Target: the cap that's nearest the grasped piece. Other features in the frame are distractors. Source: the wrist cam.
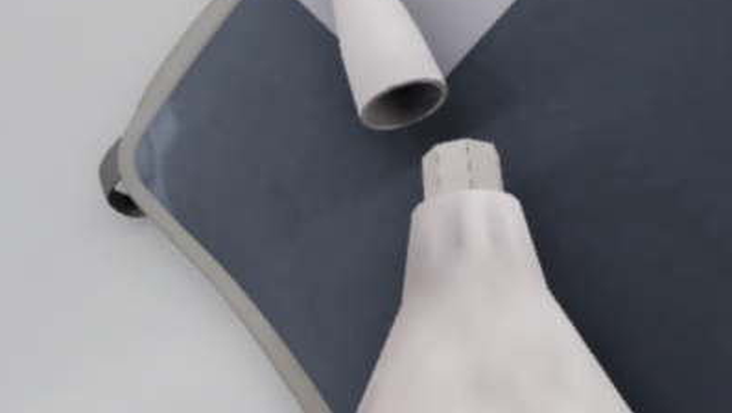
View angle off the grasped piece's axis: 64°
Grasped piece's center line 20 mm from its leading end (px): (474, 287)

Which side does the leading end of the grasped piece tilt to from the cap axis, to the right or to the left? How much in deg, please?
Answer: Right, 16°

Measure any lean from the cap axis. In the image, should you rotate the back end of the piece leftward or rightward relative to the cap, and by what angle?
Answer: Rightward, 16°
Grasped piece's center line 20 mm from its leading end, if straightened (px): (513, 280)
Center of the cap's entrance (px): (405, 105)
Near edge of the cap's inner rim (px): (396, 87)
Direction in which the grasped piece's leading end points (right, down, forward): [-0.10, -0.87, 0.49]

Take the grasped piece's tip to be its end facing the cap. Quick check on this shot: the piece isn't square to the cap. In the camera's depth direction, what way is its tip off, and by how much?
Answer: Away from the camera, 7°
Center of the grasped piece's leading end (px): (460, 157)

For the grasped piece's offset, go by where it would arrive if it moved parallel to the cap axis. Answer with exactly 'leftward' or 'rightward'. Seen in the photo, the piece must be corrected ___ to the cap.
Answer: leftward
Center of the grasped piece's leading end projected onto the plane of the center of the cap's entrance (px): (429, 84)

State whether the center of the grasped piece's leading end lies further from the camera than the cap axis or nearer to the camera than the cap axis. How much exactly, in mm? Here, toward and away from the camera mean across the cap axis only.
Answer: Nearer, 3.8 mm

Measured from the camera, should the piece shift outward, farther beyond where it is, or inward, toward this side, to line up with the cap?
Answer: Outward
